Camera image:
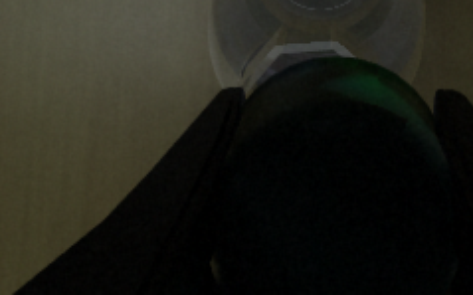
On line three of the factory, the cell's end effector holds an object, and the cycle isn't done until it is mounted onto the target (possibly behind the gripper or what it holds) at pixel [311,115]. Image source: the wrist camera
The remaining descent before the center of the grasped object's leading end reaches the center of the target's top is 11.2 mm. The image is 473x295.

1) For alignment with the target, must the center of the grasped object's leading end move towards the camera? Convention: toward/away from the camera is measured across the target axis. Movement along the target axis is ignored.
yes
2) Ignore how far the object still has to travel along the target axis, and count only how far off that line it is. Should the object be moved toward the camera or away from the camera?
toward the camera
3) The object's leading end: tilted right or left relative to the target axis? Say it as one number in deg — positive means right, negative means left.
0
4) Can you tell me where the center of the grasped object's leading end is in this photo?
(334, 167)
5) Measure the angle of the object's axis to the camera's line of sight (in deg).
23 deg
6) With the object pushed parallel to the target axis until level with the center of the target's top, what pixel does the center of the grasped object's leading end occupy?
(333, 137)
